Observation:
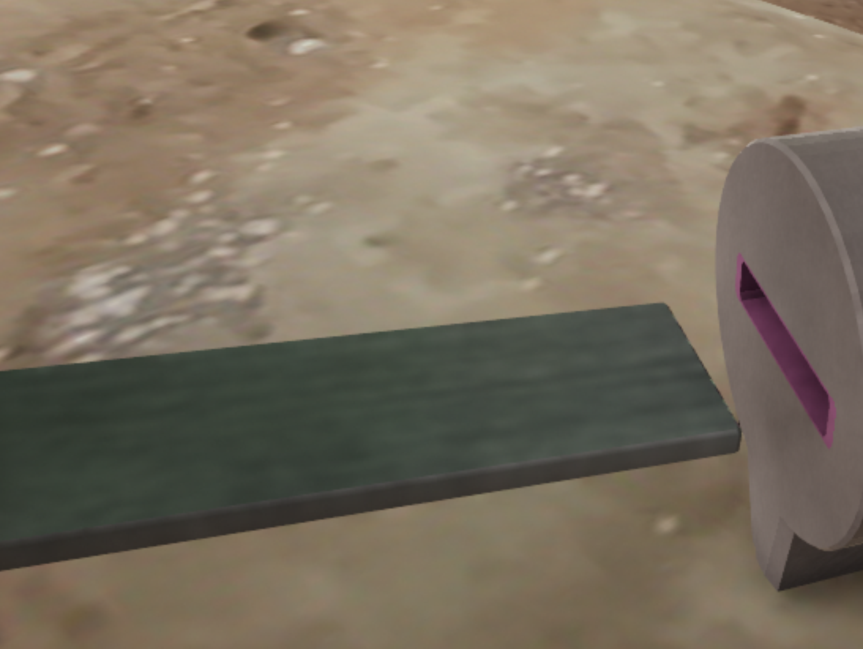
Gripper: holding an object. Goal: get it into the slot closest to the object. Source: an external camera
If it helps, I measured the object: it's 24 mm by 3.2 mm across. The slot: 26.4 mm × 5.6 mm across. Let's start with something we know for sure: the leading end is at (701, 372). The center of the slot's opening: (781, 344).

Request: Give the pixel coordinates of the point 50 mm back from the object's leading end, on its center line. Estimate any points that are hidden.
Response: (191, 439)
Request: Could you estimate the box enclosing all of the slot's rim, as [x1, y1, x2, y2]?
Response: [739, 258, 830, 440]
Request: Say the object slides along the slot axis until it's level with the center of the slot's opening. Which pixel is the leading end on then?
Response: (783, 357)
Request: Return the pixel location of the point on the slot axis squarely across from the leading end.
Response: (699, 358)
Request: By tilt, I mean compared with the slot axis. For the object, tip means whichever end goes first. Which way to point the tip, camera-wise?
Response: Toward the camera.
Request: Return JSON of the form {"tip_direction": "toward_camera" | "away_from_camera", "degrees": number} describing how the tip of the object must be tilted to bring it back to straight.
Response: {"tip_direction": "toward_camera", "degrees": 5}
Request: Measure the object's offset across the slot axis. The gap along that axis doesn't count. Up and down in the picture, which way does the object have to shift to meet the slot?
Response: Up
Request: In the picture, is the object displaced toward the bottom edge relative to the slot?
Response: Yes
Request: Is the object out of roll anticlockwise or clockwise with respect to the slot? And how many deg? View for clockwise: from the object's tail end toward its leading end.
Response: Anticlockwise, 1°
